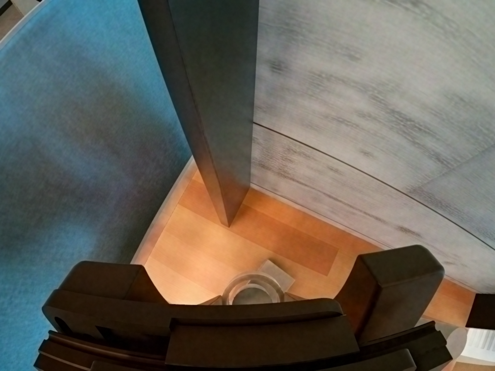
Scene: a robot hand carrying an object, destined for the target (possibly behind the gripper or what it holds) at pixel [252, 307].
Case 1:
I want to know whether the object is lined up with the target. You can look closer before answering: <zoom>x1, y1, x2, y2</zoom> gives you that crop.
<zoom>200, 240, 310, 350</zoom>
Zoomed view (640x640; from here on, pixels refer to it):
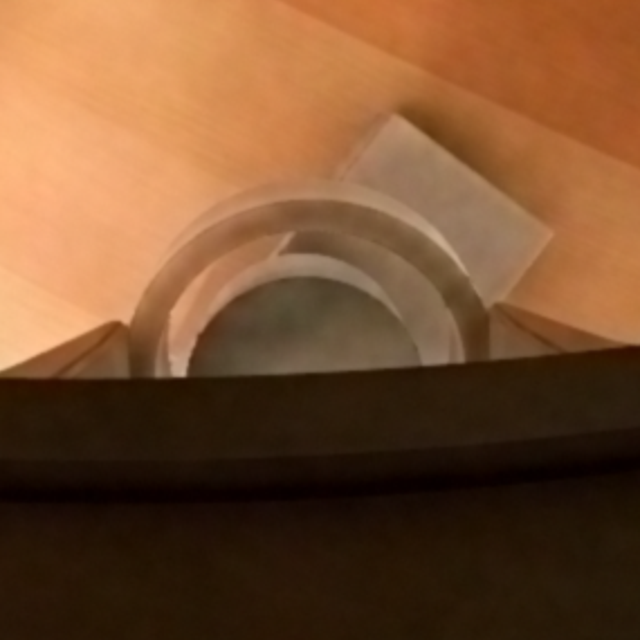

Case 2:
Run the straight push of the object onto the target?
Not yet. Tilt the object's rear end 6 deg up in the image, pivoting on its leading end. Shift the object 6.8 mm down in the image. Then slide it straight on.

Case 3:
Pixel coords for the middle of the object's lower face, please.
(308, 342)

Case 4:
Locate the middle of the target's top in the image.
(304, 391)

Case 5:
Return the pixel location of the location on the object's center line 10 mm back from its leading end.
(309, 365)

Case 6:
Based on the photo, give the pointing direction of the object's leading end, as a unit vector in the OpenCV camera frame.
[0.01, 0.20, 0.98]

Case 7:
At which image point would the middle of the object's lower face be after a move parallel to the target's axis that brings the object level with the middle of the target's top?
(308, 337)
